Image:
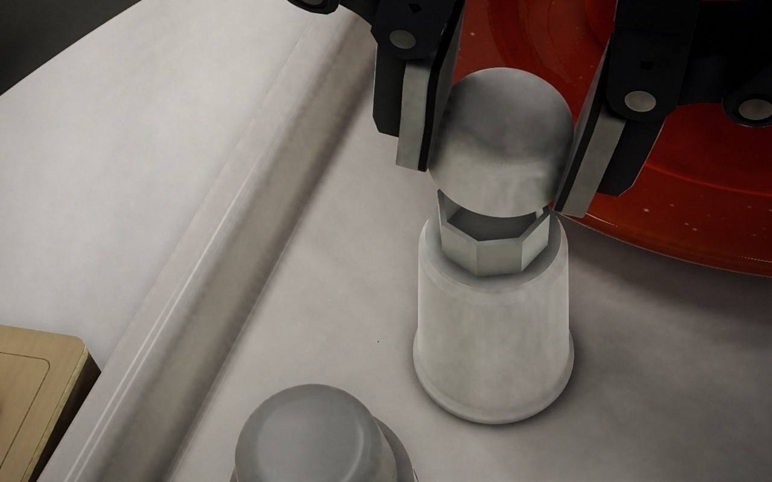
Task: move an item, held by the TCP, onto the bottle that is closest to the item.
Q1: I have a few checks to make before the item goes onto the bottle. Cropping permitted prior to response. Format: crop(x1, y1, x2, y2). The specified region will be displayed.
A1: crop(380, 50, 650, 320)
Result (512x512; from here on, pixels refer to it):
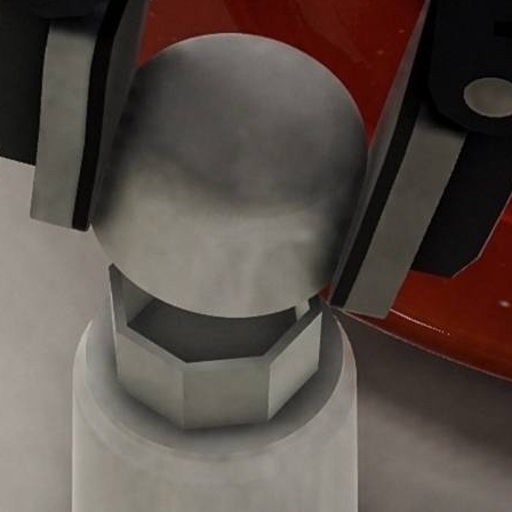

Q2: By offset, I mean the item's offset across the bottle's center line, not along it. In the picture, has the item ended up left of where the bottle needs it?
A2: No

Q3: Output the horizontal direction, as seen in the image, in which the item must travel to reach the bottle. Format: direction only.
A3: left

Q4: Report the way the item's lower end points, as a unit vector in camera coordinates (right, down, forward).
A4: [-0.06, 0.52, 0.85]

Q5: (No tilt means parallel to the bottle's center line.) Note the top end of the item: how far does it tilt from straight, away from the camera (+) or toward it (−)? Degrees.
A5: -6°

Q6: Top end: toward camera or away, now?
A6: toward

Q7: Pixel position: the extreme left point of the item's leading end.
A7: (86, 191)

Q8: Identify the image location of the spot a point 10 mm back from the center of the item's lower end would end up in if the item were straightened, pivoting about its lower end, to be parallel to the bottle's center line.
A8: (222, 143)

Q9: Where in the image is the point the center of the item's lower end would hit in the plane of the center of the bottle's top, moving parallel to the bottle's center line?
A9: (222, 257)

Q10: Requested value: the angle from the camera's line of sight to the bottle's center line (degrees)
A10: 40

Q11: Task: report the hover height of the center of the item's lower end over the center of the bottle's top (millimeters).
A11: 10

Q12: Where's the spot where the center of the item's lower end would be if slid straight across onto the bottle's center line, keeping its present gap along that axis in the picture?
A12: (213, 234)

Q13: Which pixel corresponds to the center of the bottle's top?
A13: (213, 288)

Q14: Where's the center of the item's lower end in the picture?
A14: (222, 202)

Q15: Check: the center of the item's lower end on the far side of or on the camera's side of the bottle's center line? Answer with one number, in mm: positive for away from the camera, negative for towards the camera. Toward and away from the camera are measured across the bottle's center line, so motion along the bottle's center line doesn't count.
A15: 5

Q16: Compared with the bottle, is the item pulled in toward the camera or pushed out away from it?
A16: Pushed out

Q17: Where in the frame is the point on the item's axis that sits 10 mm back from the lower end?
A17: (236, 150)

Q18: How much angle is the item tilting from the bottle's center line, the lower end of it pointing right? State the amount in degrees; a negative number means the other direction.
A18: -9
